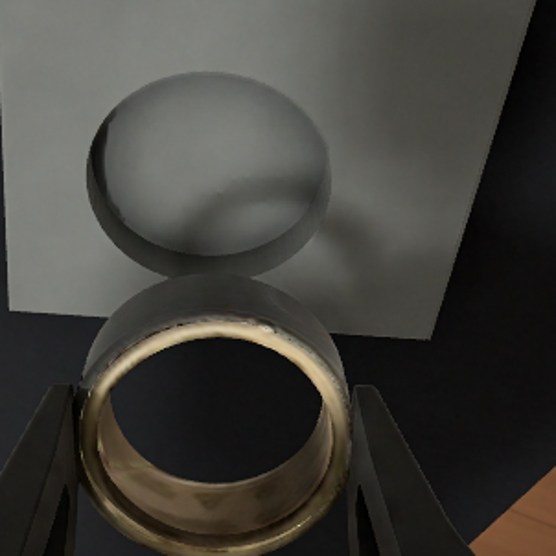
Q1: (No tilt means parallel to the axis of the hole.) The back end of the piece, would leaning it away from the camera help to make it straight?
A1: Yes
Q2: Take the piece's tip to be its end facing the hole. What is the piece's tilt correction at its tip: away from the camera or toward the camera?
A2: The tip needs 16° toward the camera.
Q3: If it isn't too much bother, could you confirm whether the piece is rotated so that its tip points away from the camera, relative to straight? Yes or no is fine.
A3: Yes
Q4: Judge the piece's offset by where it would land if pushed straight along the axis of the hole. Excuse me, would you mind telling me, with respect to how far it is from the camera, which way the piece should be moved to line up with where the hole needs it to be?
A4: Nearer the camera
